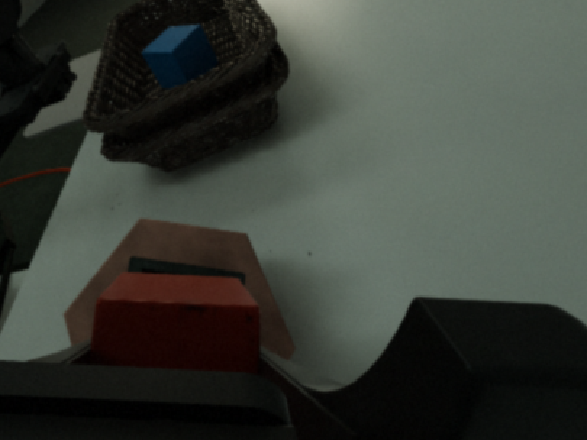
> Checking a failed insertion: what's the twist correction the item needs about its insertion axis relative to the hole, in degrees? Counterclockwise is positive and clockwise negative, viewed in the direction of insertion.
-5°
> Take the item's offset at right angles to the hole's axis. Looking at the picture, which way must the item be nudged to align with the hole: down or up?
Down
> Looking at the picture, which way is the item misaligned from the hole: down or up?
Up
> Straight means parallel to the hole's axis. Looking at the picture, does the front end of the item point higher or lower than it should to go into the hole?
higher
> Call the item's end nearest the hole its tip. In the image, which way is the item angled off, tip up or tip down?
Tip up
